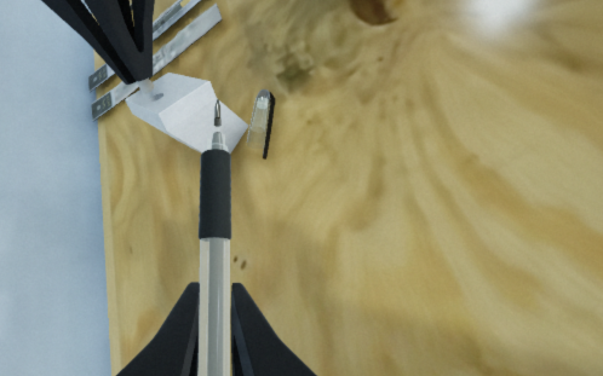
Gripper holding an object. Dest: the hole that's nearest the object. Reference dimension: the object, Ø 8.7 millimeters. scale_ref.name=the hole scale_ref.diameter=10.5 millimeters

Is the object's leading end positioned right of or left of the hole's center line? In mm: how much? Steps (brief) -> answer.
Leading end at (148, 88), hole at (156, 97)
Gap along the axis ≈ 7.3 mm
Pushed straight in, it lands at (153, 98)
Its miss has a component of 3.2 px left
Scale that way ≈ 1.52 px/mm
Offset = 3.2 / 1.52 = 2.1 mm
So: left, 2.1 mm
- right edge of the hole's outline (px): (163, 93)
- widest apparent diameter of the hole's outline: 16 px
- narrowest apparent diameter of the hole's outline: 5 px
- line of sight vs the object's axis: 62 degrees
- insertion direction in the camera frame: [0.34, 0.73, 0.59]
